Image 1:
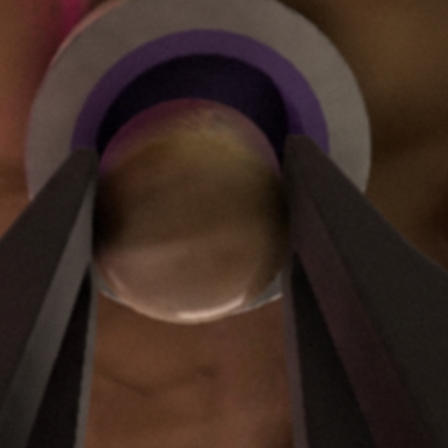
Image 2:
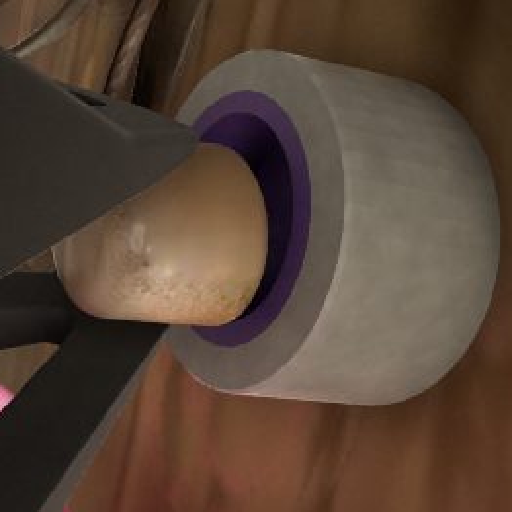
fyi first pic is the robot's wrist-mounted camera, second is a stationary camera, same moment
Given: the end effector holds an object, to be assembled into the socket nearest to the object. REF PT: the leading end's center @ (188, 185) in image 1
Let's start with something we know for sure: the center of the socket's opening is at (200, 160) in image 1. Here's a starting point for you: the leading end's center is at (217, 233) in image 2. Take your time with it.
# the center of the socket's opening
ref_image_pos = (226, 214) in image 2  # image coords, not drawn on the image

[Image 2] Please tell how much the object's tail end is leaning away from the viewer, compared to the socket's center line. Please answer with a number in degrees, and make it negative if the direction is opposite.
-1

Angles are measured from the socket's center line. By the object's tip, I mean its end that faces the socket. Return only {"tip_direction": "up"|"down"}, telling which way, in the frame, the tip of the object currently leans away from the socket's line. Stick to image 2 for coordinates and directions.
{"tip_direction": "up"}

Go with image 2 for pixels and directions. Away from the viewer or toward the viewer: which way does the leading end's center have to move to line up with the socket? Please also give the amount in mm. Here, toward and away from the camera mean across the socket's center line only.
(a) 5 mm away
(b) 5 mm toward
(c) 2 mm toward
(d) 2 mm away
d

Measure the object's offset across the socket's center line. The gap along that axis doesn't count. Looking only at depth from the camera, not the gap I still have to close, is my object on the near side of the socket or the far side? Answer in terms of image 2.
It's on the near side.
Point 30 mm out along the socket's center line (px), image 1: (223, 227)
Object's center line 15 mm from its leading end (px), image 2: (125, 227)
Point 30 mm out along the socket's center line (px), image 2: (40, 185)
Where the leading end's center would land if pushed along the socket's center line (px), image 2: (231, 235)
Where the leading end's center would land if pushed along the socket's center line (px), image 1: (186, 180)

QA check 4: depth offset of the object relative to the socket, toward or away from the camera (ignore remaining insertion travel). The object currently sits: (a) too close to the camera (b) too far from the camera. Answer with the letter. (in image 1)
b

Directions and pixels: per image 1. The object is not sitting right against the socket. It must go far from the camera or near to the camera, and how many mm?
Near to the camera, by 2 mm.

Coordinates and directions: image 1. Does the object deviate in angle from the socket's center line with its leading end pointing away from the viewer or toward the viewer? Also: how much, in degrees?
1° toward
